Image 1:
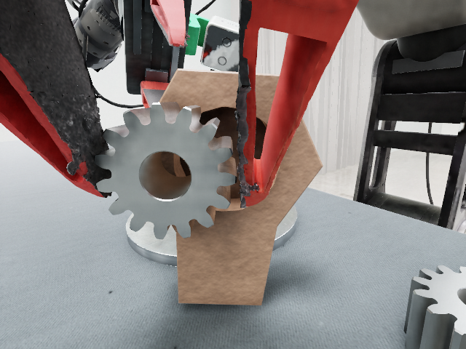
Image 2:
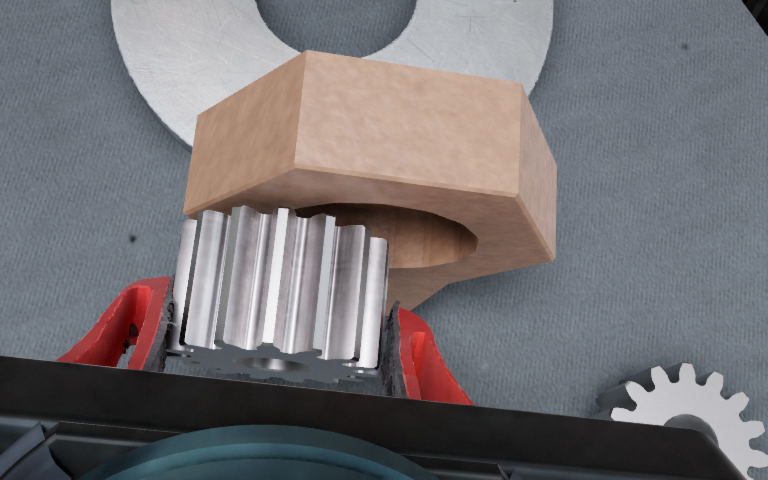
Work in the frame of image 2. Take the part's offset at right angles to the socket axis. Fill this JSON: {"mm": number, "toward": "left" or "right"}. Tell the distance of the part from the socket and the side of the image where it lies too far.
{"mm": 18, "toward": "left"}
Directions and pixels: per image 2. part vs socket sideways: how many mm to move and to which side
18 mm, right
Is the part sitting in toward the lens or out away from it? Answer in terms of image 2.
in
